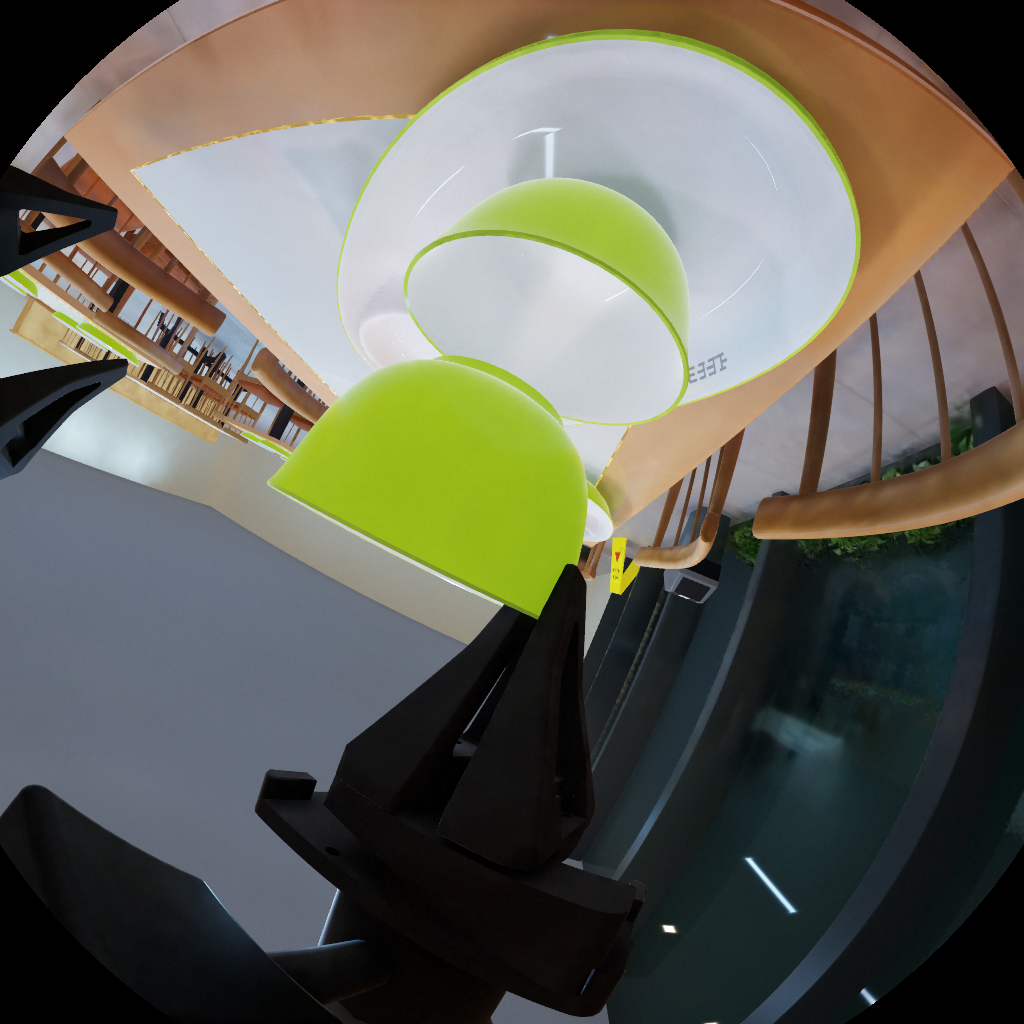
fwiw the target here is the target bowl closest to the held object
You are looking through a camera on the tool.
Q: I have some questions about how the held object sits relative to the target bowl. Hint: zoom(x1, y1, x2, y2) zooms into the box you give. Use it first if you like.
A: zoom(310, 190, 860, 740)
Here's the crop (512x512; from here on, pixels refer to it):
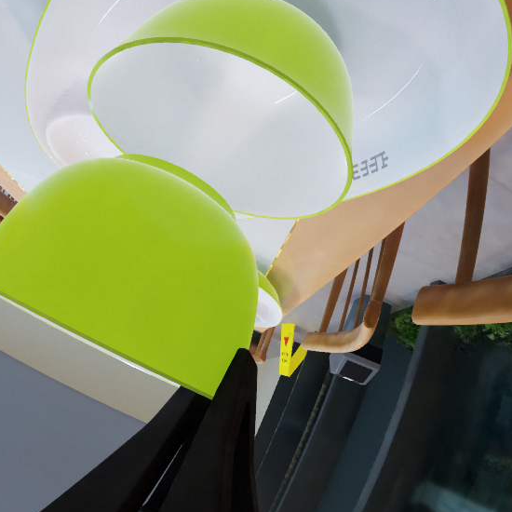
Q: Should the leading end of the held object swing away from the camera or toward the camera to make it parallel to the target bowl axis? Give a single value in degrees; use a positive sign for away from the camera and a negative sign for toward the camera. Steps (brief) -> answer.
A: If it were straight, the held object would be seen about 69° from end-on
It's seen about 66° from end-on
Its back end leans 69 - 66 = 3° toward the camera, so its leading end points away from the camera
Final answer: -3
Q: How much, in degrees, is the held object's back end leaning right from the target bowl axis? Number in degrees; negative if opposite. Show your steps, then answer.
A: Leading end at (169, 201)
50 mm back along its center line: (113, 308)
If it were straight, that would be at (118, 312)
The difference has a component of 5.7 px left
At about 2.59 px/mm, that's 5.7 / 2.59 = 2.2 mm
Its back end leans asin(2.2 / 50) = 3° that way, so its leading end points right
Final answer: -3
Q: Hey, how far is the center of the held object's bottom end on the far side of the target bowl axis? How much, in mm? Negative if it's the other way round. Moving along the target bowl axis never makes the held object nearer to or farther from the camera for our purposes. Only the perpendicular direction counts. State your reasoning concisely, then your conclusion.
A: Leading end at (169, 201), target bowl at (212, 147)
Gap along the axis ≈ 24.4 mm
Pushed straight in, it lands at (191, 154)
Its miss has a component of 15.4 px away from the camera
Scale that way ≈ 1.14 px/mm
Offset = 15.4 / 1.14 = 13.5 mm
Final answer: 13.5
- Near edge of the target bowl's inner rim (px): (257, 65)
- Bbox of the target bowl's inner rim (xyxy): [91, 44, 346, 217]
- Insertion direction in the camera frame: [0.39, -0.91, 0.15]
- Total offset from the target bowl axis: 14.9 mm
